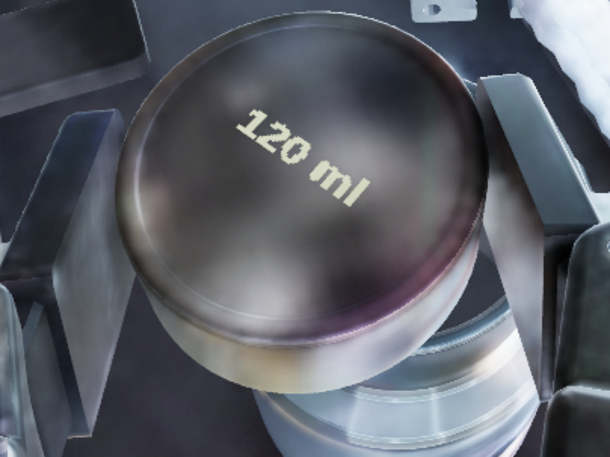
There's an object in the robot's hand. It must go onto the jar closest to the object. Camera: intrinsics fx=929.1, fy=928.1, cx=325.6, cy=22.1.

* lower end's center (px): (310, 216)
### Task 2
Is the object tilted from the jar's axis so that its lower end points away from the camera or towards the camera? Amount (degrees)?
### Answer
1° towards
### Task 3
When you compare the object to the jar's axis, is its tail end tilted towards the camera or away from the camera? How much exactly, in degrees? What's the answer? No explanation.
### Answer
1° away
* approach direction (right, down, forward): [0.05, 0.62, 0.78]
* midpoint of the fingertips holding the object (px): (305, 144)
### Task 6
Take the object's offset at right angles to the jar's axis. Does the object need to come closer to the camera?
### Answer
No.
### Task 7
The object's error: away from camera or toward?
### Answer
Toward the camera.
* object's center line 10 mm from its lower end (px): (304, 180)
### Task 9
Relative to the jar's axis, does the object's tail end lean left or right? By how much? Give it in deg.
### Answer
0°
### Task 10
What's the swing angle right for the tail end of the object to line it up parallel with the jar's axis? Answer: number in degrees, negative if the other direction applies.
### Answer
0
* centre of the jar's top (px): (402, 193)
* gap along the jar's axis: 3 mm
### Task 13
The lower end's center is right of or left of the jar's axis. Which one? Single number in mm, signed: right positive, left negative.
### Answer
-13
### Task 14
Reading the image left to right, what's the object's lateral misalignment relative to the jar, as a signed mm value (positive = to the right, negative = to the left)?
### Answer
-13 mm
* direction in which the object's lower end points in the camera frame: [0.05, 0.64, 0.77]
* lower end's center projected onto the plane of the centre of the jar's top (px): (311, 227)
